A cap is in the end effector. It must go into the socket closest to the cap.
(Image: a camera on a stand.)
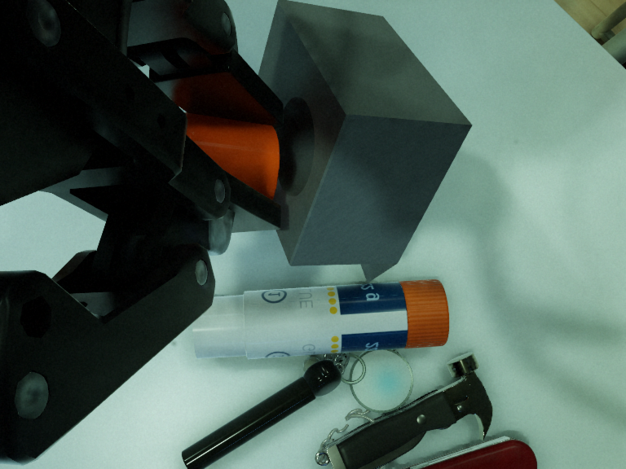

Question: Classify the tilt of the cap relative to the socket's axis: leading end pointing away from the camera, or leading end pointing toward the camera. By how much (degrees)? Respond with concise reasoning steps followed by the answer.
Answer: If it were straight, the cap would be seen about 70° from end-on
It's seen about 72° from end-on
Its back end leans 72 - 70 = 2° away from the camera, so its leading end points toward the camera
Final answer: toward, 2°
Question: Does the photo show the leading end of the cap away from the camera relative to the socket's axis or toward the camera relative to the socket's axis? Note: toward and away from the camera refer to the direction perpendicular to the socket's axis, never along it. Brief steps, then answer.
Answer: Leading end at [263, 171], socket at [293, 147]
Gap along the axis ≈ 6.4 mm
Pushed straight in, it lands at [284, 172]
Its miss has a component of 8.3 px away from the camera
Scale that way ≈ 1.33 px/mm
Offset = 8.3 / 1.33 = 6.2 mm
Final answer: away
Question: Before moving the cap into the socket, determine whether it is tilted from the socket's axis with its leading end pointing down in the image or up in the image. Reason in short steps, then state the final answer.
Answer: Leading end at [263, 171]
10 mm back along its center line: [230, 167]
If it were straight, that would be at [230, 170]
The difference has a component of 2.8 px up in the image
At about 3.55 px/mm, that's 2.8 / 3.55 = 0.8 mm
Its back end leans asin(0.8 / 10) = 5° that way, so its leading end points down in the image
Final answer: down
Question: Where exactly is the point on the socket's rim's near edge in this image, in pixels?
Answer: [314, 147]
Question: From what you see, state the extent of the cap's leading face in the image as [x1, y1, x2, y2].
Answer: [248, 124, 280, 218]
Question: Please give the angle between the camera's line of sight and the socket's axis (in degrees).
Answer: 67°
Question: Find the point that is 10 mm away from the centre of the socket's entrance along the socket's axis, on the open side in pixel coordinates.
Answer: [260, 145]
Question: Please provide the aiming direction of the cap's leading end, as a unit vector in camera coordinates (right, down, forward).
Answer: [0.92, 0.08, 0.39]
